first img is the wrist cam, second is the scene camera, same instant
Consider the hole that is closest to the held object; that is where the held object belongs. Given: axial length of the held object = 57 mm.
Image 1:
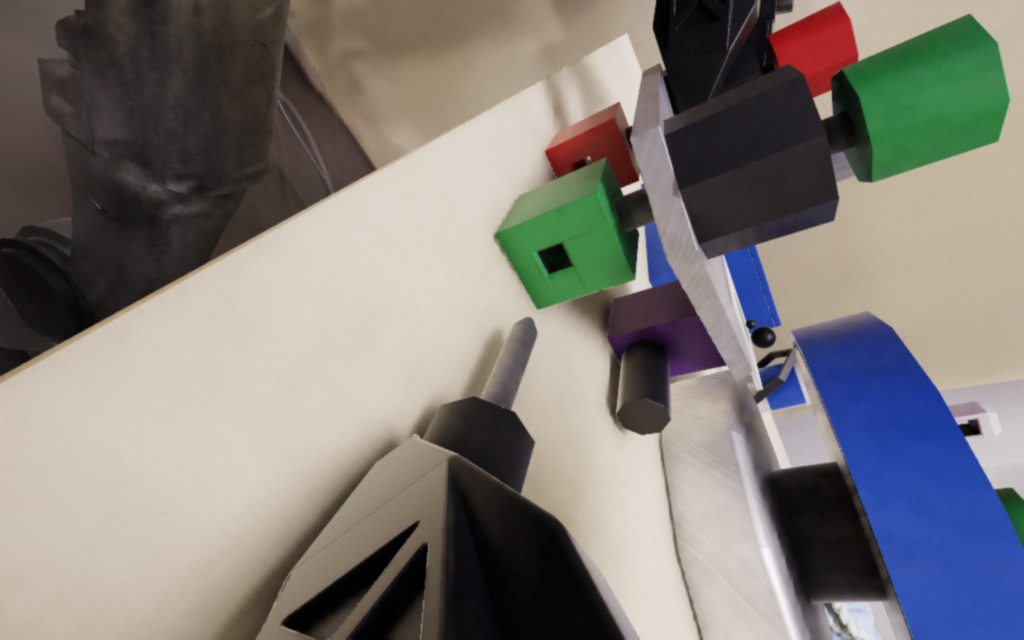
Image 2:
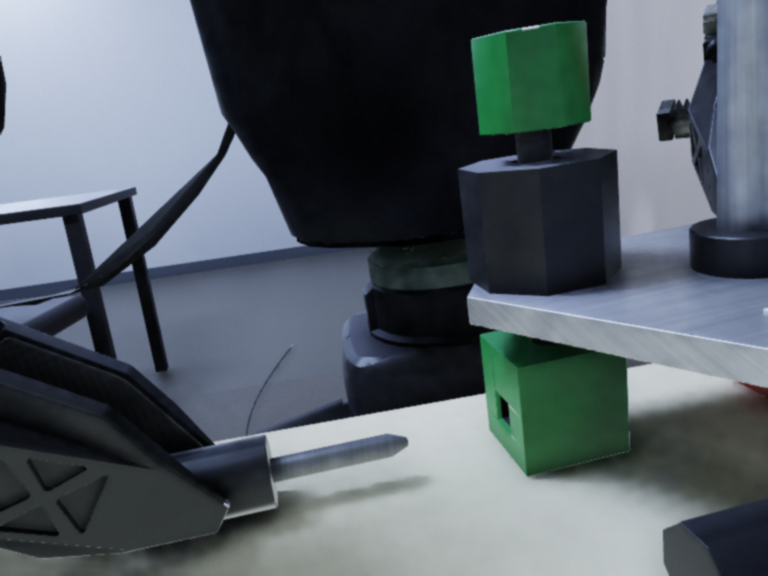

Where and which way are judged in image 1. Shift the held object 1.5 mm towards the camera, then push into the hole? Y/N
Yes. It's already straight, so go ahead.
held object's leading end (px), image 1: (528, 320)
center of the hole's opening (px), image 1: (554, 260)
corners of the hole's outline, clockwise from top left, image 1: (535, 253), (560, 243), (572, 266), (548, 275)
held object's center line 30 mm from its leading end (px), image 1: (482, 438)
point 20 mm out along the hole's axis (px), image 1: (535, 308)
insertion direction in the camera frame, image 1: [0.25, -0.56, 0.79]
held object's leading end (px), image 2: (407, 441)
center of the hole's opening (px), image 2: (504, 412)
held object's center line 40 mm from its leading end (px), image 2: (220, 481)
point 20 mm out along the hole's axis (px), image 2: (417, 431)
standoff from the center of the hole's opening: 22.4 mm
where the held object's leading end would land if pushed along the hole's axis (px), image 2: (506, 419)
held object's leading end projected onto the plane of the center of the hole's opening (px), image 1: (550, 265)
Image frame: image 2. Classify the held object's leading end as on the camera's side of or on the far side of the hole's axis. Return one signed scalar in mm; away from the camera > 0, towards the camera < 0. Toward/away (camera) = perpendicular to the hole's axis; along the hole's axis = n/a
-0.1
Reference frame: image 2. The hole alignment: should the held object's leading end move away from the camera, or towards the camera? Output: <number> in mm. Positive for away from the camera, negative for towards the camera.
0.1
